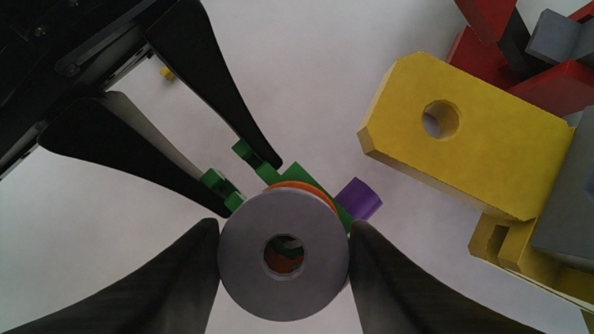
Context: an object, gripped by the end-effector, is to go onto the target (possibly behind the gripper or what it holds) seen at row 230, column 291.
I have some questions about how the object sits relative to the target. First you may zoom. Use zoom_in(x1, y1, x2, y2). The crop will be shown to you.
zoom_in(180, 114, 400, 334)
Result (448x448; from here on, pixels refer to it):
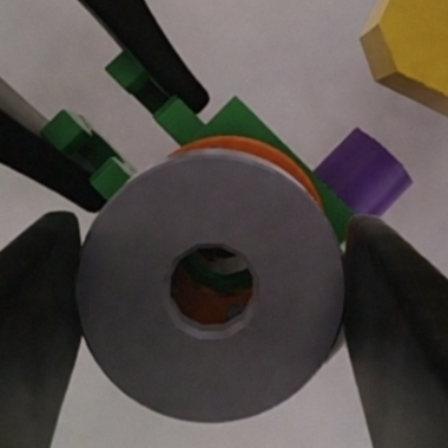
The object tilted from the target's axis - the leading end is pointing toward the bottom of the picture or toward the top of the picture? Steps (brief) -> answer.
Leading end at (212, 272)
10 mm back along its center line: (211, 290)
If it were straight, that would be at (211, 282)
The difference has a component of 8.2 px toward the bottom of the picture
At about 5.95 px/mm, that's 8.2 / 5.95 = 1.4 mm
Its rear end leans asin(1.4 / 10) = 8° that way, so its leading end points toward the top of the picture
Answer: up
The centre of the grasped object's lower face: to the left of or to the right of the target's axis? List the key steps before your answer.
Leading end at (212, 272), target at (227, 236)
Gap along the axis ≈ 5.0 mm
Pushed straight on, it lands at (212, 268)
Its miss has a component of 14.6 px to the left
Scale that way ≈ 5.09 px/mm
Offset = 14.6 / 5.09 = 2.9 mm
Answer: left
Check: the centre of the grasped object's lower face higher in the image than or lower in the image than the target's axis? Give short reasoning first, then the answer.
Leading end at (212, 272), target at (227, 236)
Gap along the axis ≈ 5.0 mm
Pushed straight on, it lands at (212, 268)
Its miss has a component of 31.7 px toward the bottom of the picture
Scale that way ≈ 5.19 px/mm
Offset = 31.7 / 5.19 = 6.1 mm
Answer: lower
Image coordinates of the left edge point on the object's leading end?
(86, 273)
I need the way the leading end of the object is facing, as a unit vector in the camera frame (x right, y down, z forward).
[-0.02, -0.05, 1.00]
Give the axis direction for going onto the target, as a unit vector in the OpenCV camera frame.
[-0.02, 0.09, 1.00]
